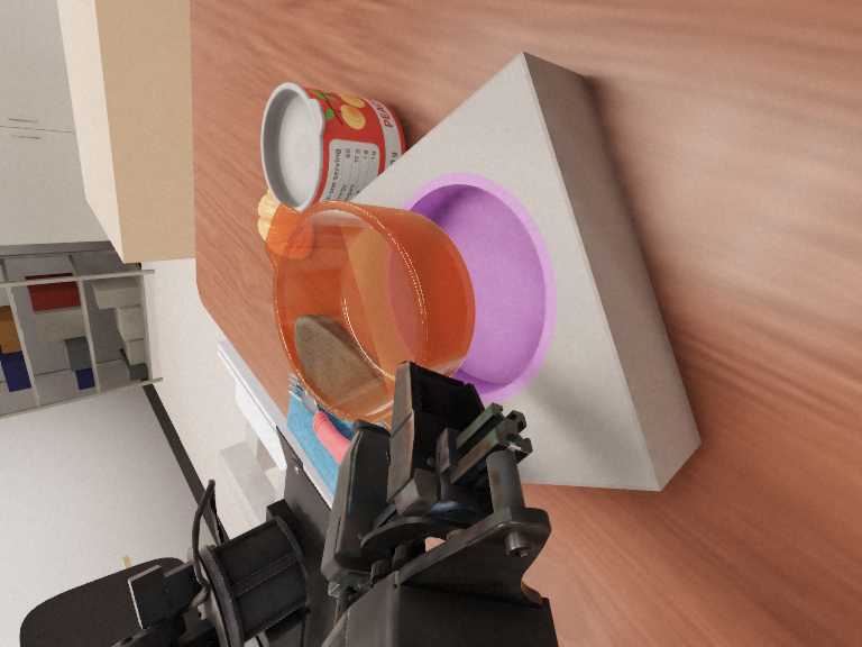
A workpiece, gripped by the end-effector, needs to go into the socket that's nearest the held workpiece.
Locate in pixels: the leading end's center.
[401, 302]
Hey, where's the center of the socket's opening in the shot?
[454, 293]
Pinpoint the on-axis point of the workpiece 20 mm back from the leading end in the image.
[370, 309]
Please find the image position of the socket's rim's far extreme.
[392, 305]
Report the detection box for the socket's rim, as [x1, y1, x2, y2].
[389, 184, 545, 394]
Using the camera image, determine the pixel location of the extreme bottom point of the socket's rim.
[473, 394]
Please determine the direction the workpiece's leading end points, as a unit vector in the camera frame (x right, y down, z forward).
[0.62, -0.18, 0.77]
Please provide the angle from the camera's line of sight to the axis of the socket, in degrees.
44
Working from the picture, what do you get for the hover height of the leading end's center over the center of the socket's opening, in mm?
6
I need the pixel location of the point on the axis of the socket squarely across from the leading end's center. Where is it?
[444, 295]
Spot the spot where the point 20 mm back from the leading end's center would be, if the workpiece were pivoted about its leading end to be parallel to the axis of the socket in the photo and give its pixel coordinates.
[365, 309]
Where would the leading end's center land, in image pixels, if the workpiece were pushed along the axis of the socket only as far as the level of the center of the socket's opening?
[411, 300]
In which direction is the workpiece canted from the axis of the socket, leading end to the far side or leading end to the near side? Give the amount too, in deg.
8° to the far side
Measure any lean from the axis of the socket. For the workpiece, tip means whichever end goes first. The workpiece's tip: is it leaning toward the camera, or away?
away
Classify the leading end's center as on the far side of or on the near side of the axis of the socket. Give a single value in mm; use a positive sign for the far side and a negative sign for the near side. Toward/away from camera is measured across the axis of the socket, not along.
28
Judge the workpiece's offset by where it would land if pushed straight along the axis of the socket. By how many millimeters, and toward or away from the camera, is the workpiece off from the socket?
28 mm away from the camera.
